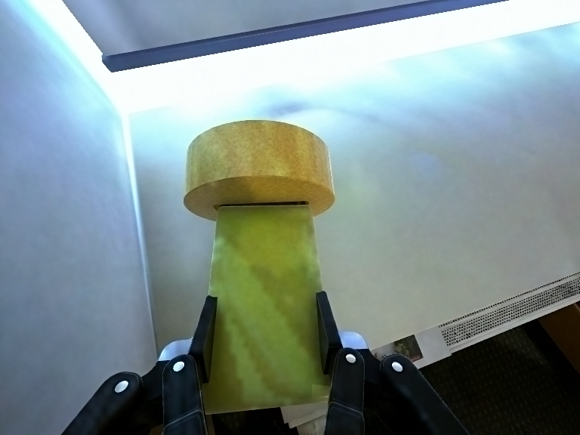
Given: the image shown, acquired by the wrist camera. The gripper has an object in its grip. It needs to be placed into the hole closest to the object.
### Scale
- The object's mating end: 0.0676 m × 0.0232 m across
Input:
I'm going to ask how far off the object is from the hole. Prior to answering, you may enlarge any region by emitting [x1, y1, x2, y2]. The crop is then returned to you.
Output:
[120, 135, 420, 435]
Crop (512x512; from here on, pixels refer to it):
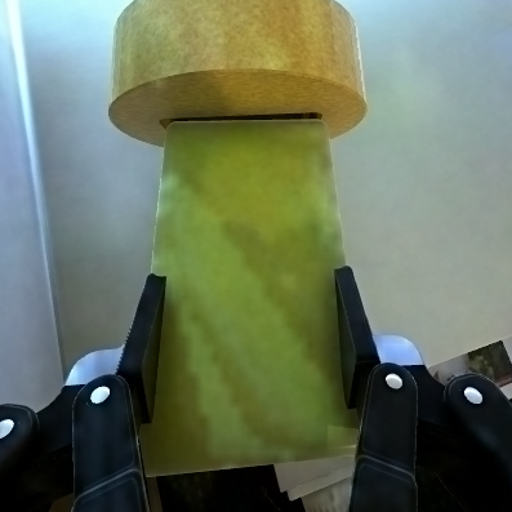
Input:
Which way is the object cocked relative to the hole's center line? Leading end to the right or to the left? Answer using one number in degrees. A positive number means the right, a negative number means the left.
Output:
+1
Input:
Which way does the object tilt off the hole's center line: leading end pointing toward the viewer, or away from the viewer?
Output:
away
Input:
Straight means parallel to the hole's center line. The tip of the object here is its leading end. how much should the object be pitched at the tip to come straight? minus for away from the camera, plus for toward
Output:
+14°
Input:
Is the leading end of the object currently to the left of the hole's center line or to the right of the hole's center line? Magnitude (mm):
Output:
right, 2.4 mm
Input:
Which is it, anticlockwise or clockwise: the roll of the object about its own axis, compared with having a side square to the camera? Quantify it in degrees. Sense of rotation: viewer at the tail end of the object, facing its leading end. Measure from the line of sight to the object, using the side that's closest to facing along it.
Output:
0°
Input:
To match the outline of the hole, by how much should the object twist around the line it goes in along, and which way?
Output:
Anticlockwise, 3°.
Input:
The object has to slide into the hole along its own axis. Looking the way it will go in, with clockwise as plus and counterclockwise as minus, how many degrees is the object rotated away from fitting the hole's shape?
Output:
+3°
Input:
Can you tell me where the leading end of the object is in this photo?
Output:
(248, 130)
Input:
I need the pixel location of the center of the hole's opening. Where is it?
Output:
(243, 124)
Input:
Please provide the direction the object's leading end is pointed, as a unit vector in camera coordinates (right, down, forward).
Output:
[-0.07, -0.86, 0.50]
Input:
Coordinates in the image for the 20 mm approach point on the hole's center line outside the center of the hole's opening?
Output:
(244, 168)
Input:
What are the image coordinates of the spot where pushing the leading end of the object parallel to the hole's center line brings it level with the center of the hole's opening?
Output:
(248, 123)
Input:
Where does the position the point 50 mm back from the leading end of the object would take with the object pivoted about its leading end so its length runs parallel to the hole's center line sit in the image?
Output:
(252, 248)
